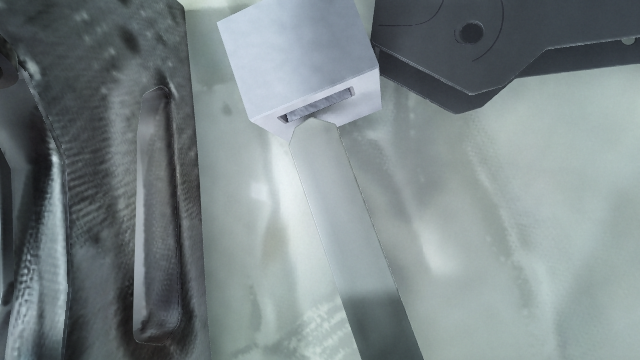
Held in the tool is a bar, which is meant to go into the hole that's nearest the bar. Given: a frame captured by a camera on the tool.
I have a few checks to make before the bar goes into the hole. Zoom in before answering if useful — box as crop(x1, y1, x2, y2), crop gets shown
crop(180, 30, 450, 300)
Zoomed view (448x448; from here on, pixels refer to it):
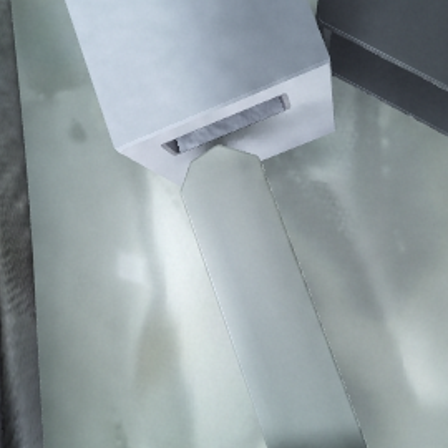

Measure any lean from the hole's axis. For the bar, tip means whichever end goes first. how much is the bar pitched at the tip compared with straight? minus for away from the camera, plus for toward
-1.7°

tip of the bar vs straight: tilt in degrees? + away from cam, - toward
+1.7°

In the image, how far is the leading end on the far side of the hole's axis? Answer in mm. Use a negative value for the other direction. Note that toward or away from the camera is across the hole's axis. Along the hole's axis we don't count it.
+4

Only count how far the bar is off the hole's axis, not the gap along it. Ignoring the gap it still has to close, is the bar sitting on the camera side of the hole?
No
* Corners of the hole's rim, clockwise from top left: [164, 143], [281, 94], [287, 109], [177, 154]
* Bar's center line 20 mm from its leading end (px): [246, 257]
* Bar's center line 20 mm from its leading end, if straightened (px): [247, 258]
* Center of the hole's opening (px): [226, 126]

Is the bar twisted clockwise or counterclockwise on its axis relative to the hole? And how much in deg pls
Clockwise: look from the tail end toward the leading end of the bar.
0.9 degrees clockwise
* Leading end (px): [208, 149]
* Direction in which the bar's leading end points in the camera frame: [-0.32, -0.93, 0.15]
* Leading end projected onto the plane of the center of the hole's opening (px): [205, 141]
